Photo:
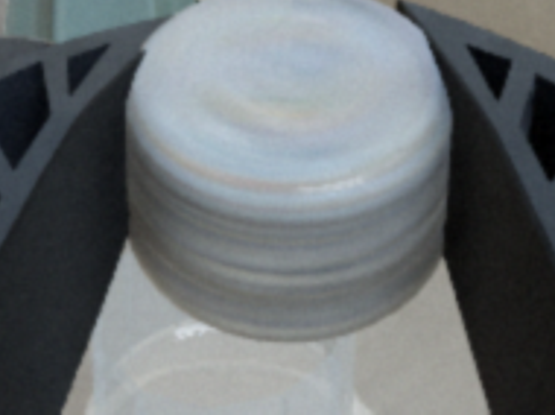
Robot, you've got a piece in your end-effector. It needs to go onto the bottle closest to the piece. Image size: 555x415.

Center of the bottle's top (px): [222, 304]
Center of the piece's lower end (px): [288, 198]

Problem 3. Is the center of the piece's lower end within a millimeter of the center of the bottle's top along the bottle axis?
No
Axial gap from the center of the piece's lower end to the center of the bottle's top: 16.6 mm
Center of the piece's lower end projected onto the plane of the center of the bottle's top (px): [286, 308]
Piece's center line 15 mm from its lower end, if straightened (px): [290, 91]

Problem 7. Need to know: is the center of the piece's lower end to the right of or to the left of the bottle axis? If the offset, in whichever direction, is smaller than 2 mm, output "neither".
Right

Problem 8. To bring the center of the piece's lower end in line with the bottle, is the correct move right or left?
Left

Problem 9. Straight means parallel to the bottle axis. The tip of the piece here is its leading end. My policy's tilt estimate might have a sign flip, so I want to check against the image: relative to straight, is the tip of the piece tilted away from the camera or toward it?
The tip is tilted away from the camera.

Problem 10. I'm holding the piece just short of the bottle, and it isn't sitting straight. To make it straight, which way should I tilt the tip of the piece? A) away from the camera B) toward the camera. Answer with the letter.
B
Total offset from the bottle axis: 8.6 mm
